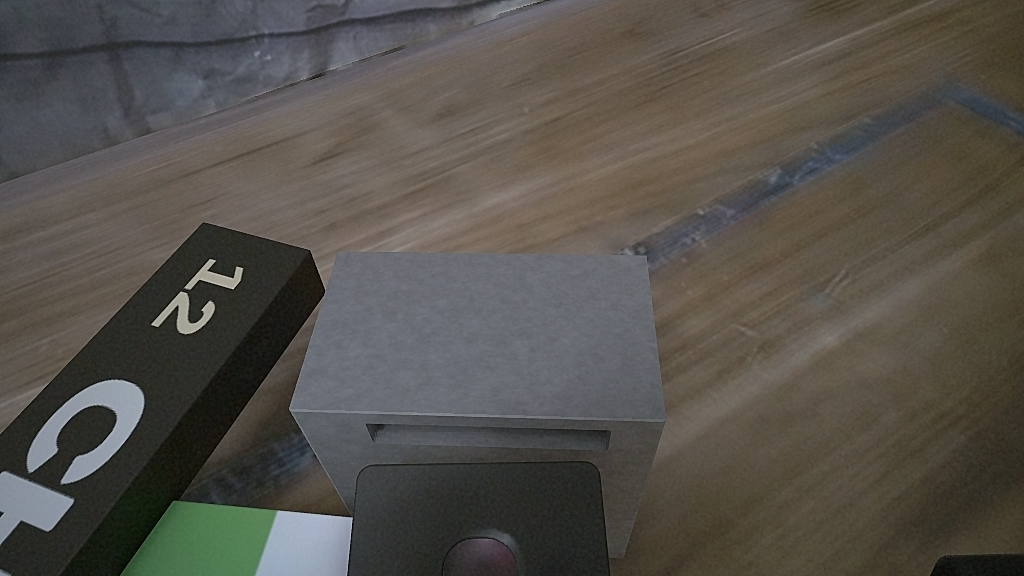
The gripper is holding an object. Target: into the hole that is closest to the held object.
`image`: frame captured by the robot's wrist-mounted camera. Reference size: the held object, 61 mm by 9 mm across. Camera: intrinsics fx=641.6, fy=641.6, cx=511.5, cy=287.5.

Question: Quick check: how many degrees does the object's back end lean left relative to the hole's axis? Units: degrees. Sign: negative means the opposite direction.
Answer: -5
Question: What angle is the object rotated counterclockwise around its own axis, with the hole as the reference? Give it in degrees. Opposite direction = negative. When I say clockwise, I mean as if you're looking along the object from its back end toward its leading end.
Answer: -4
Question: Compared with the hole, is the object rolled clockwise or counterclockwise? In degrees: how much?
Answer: 4° clockwise
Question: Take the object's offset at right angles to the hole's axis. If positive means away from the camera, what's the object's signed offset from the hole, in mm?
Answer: +3.4 mm
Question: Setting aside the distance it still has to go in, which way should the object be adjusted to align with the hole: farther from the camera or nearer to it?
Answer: Nearer
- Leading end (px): [479, 467]
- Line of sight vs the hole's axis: 63°
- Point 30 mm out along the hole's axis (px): [478, 555]
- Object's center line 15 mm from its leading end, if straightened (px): [474, 525]
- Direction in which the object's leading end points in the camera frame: [-0.03, -0.85, 0.52]
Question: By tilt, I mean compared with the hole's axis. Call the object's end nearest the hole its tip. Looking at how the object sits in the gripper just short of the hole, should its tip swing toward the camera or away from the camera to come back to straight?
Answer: Its tip should swing 9° away from the camera.
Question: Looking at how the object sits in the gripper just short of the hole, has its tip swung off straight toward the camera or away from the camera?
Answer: Its tip has swung 9° toward the camera.
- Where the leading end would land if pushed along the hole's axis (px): [481, 442]
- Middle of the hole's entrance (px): [488, 437]
